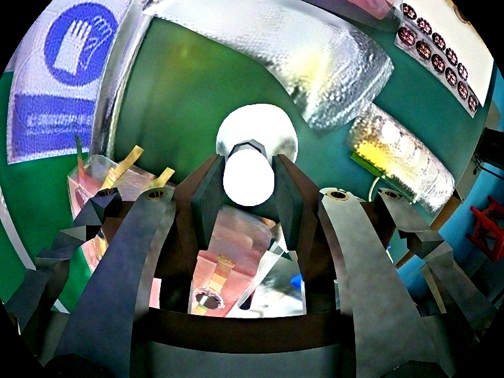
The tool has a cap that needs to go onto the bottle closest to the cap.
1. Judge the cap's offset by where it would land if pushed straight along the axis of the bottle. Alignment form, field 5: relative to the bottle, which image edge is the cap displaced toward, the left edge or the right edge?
Right edge
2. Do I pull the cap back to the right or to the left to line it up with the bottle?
left
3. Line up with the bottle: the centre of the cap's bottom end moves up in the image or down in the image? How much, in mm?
up, 6.1 mm
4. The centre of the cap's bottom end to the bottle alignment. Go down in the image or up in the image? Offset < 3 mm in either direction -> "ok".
up
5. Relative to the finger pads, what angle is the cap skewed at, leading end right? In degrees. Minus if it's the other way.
-1
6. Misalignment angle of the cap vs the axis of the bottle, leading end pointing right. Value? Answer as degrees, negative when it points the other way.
-14
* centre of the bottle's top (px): [245, 160]
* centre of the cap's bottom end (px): [247, 171]
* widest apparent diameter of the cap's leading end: 45 px
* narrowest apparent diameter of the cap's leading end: 43 px
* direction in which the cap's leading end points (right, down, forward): [-0.02, -0.39, 0.92]
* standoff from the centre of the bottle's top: 4.6 mm
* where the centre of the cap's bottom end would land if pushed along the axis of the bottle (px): [249, 169]
